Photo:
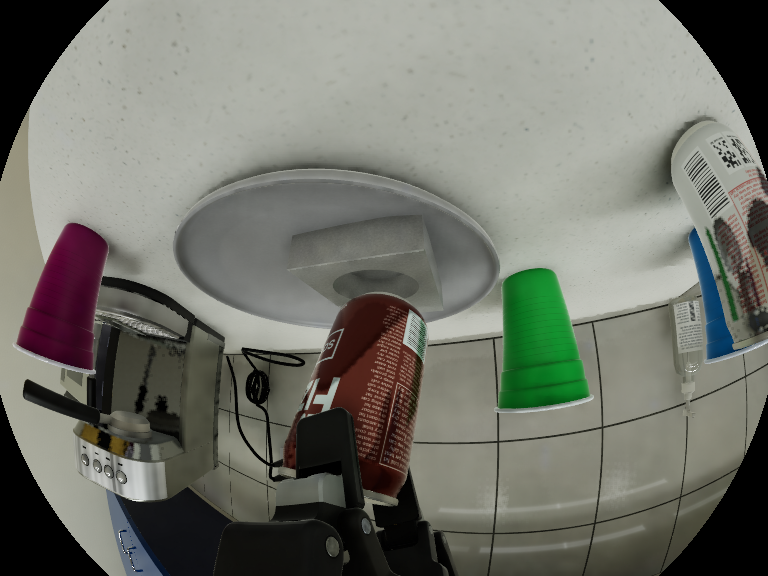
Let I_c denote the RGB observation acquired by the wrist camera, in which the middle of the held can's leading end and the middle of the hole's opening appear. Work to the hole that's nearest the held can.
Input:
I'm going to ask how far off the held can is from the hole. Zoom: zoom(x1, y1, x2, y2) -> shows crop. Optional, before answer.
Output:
zoom(240, 190, 520, 470)
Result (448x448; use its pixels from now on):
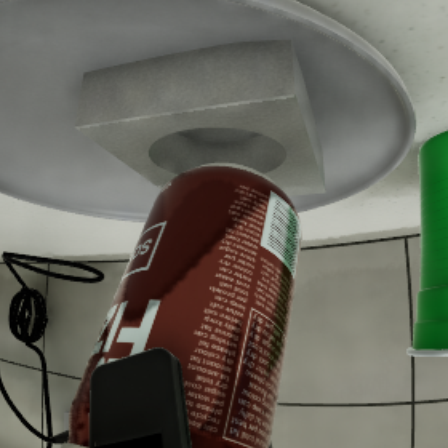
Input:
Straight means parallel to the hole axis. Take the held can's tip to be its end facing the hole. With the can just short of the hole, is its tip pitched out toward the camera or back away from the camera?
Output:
Back away from the camera
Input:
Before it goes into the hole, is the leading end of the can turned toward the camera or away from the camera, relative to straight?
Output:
away
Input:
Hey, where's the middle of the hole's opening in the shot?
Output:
(217, 157)
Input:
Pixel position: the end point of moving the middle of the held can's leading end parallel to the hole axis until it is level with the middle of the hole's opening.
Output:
(232, 152)
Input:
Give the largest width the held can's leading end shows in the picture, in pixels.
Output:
119 px
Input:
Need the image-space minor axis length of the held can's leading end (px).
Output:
77 px
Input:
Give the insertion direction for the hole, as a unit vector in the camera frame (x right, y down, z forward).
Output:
[0.00, -0.93, 0.37]
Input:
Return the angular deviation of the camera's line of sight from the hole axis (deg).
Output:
68 deg
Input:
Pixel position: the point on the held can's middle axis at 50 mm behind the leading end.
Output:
(201, 319)
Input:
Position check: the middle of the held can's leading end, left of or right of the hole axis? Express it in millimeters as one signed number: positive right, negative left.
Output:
6.2
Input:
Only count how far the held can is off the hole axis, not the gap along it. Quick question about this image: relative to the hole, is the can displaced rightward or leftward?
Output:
It's displaced rightward.
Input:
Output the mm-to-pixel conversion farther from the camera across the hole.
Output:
0.9
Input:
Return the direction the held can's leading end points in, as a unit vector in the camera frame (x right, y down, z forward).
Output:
[0.20, -0.66, 0.73]
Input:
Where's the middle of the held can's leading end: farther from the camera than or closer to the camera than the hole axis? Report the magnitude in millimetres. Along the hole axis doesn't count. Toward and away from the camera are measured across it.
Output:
closer, 5.2 mm
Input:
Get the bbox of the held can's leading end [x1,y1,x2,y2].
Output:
[175, 160, 291, 241]
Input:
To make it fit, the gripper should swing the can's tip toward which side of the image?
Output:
Left
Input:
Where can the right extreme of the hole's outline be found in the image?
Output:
(286, 158)
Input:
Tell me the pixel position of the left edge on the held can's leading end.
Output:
(175, 195)
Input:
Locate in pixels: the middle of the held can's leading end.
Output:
(232, 204)
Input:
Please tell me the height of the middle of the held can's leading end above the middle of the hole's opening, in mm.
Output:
21.8 mm
